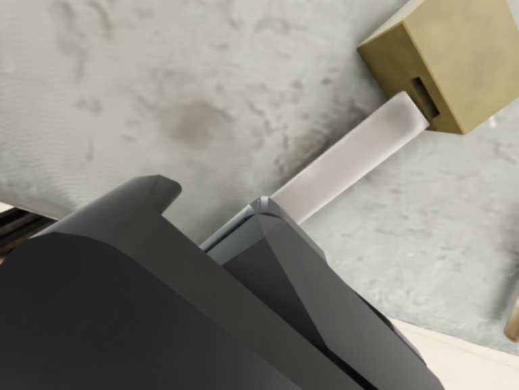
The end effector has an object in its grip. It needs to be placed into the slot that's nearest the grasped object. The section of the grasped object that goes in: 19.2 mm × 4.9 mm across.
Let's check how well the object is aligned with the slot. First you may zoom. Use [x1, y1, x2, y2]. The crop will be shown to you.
[260, 20, 470, 230]
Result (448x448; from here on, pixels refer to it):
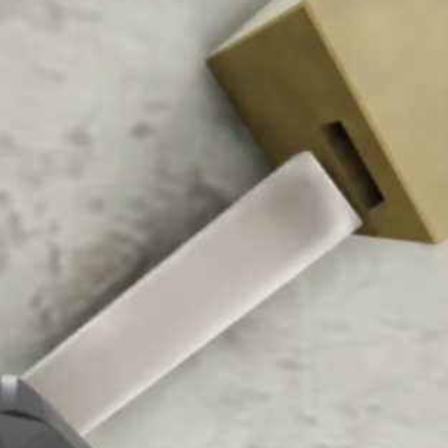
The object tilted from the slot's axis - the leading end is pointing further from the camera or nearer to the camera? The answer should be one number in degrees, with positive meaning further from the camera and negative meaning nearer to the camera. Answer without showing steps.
-4
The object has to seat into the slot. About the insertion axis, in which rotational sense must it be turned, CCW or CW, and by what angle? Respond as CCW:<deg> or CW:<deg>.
CW:8
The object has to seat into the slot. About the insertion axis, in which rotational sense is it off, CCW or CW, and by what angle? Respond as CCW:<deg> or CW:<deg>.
CCW:8
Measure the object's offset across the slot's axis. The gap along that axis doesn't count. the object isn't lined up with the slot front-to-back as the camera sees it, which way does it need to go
forward, toward the camera
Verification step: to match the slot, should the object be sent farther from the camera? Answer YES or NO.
NO
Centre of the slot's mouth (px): (355, 169)
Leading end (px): (331, 186)
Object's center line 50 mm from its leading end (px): (132, 343)
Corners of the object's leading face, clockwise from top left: (298, 151), (309, 148), (365, 223), (352, 223)
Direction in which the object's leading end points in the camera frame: [0.73, -0.62, -0.28]
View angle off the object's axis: 70°
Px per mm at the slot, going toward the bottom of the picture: 5.4
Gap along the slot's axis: 1.3 mm
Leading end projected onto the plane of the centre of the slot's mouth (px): (337, 182)
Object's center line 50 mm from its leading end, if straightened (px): (131, 342)
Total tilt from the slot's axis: 4°
